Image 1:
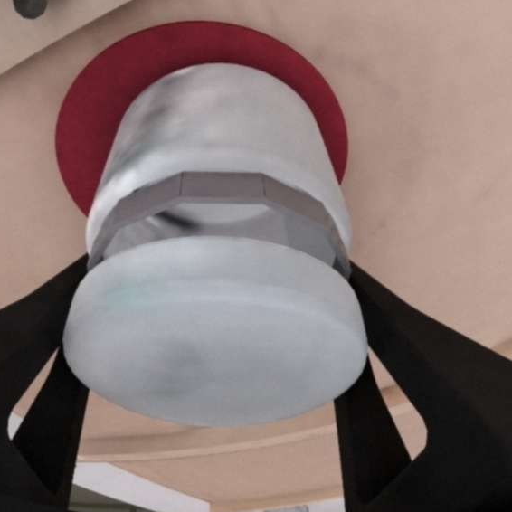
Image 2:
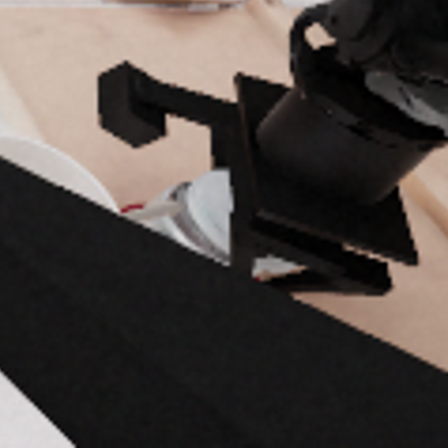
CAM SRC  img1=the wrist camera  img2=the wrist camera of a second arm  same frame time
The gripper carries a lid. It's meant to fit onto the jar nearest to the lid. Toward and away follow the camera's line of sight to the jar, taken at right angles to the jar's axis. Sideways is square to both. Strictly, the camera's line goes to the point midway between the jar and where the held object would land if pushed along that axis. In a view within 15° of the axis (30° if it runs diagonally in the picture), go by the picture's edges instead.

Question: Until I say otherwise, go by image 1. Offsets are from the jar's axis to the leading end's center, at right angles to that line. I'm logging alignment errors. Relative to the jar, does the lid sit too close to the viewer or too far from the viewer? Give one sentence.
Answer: It sits too far from the viewer.

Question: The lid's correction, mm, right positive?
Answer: 1 mm

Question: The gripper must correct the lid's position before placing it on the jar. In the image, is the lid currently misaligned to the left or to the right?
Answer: To the left
